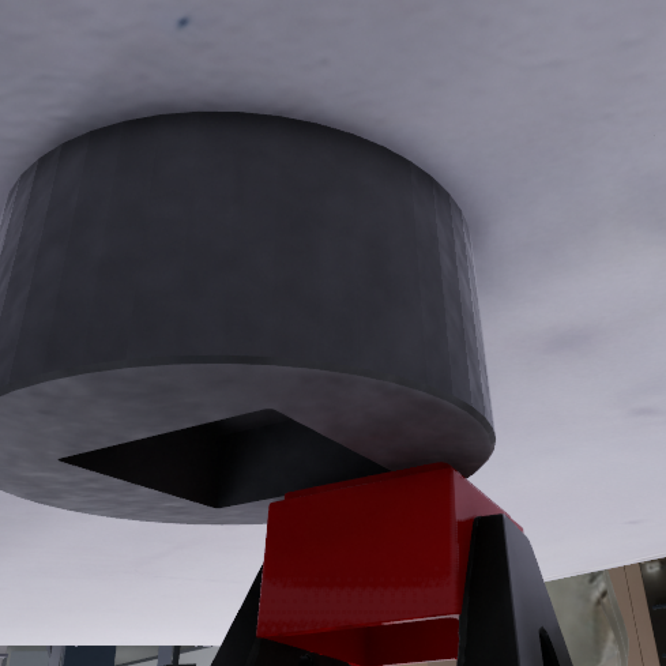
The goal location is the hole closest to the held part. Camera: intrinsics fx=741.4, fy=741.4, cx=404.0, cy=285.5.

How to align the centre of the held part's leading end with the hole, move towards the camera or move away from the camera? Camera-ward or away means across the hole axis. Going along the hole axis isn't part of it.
Towards
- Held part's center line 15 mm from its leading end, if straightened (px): [407, 602]
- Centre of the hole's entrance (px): [238, 467]
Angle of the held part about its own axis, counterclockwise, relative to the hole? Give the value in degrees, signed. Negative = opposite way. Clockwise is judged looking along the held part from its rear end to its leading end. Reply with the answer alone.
+1
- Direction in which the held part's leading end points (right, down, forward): [-0.01, -0.81, 0.58]
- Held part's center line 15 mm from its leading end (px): [402, 600]
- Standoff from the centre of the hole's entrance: 0.0018 m
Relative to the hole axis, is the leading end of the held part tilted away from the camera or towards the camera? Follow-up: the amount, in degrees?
5° away
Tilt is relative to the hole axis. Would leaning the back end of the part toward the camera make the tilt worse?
Yes
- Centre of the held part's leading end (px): [401, 503]
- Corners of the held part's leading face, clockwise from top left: [281, 491], [445, 458], [512, 515], [368, 539]
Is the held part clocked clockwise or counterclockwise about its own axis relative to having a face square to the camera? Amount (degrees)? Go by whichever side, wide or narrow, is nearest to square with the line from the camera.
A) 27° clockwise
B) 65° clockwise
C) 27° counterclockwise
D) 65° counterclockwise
C
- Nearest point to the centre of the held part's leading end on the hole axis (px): [238, 479]
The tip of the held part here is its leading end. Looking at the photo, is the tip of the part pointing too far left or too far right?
It's pointing too far right.
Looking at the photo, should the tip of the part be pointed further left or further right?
It should be pointed further left.
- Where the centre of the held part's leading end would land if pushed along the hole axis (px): [401, 492]
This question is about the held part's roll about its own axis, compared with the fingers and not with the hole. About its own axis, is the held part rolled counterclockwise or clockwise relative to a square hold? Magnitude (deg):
1° counterclockwise
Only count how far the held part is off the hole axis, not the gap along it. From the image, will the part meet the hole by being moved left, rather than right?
Yes
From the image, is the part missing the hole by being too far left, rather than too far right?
No
